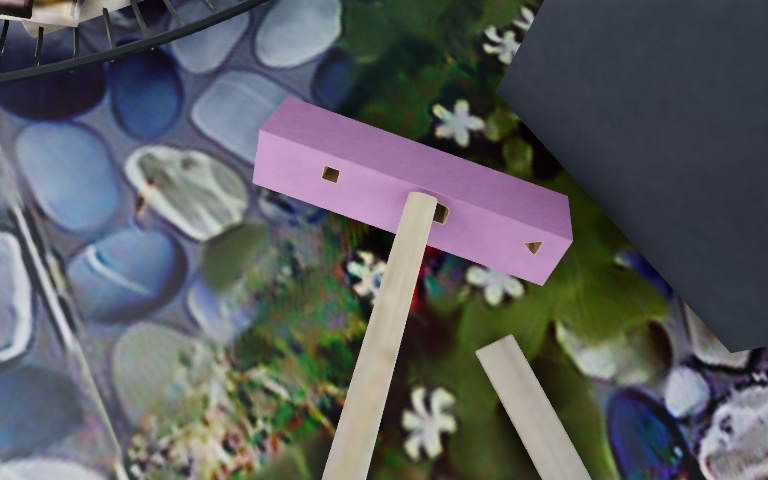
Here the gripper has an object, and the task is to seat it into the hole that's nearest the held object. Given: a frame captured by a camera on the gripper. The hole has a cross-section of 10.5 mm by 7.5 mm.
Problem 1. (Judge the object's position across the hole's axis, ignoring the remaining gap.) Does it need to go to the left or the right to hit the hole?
right
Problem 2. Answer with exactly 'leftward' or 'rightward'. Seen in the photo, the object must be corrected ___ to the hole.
rightward
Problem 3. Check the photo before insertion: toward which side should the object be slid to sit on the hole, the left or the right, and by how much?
The right, 4.1 mm
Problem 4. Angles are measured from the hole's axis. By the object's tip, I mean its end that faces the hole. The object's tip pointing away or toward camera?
toward
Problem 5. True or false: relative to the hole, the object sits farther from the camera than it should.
False
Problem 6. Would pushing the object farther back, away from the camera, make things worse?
No
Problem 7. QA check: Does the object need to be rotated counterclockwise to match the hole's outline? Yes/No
No
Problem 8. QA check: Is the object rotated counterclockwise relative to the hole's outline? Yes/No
Yes
